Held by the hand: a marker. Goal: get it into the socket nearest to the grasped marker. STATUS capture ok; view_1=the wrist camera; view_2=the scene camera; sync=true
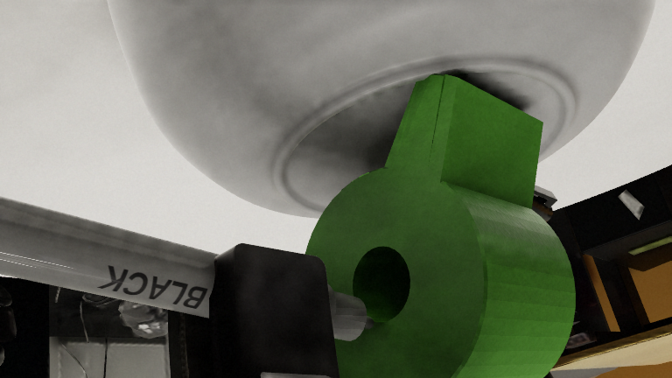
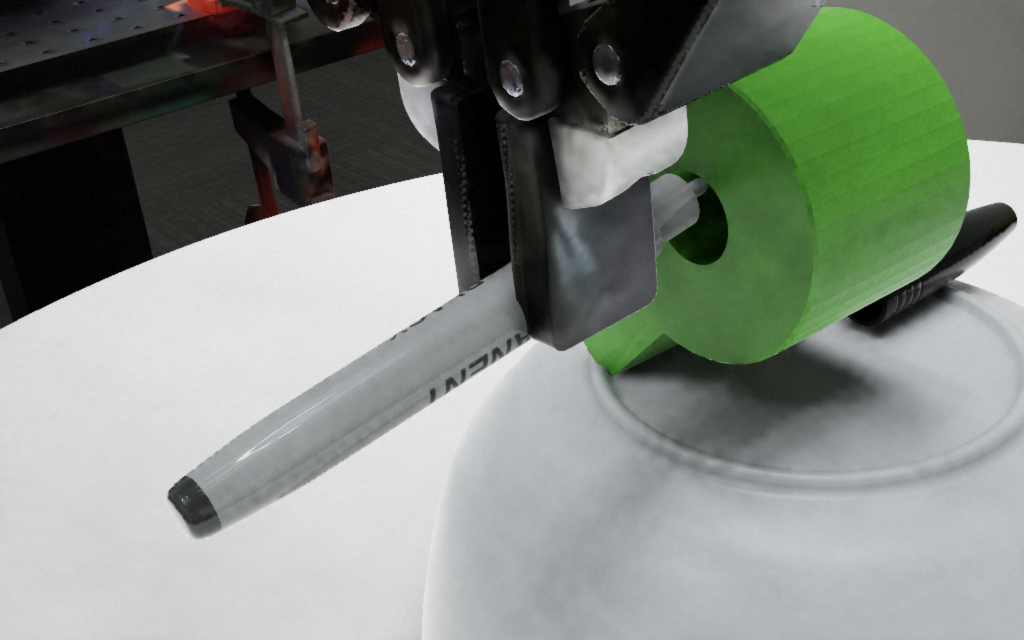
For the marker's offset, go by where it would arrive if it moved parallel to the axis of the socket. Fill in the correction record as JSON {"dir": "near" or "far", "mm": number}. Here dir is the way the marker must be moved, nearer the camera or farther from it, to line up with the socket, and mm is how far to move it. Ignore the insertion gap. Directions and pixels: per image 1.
{"dir": "near", "mm": 0.9}
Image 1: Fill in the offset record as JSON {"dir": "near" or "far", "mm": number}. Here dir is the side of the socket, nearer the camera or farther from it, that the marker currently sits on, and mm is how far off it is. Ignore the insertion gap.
{"dir": "far", "mm": 0.9}
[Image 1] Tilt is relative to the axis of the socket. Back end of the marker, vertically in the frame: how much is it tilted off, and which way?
8°, up
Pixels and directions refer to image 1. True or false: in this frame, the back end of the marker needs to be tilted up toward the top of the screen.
False
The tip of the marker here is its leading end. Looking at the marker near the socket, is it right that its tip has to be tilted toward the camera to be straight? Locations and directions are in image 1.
No
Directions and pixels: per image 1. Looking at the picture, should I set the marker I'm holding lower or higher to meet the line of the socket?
higher
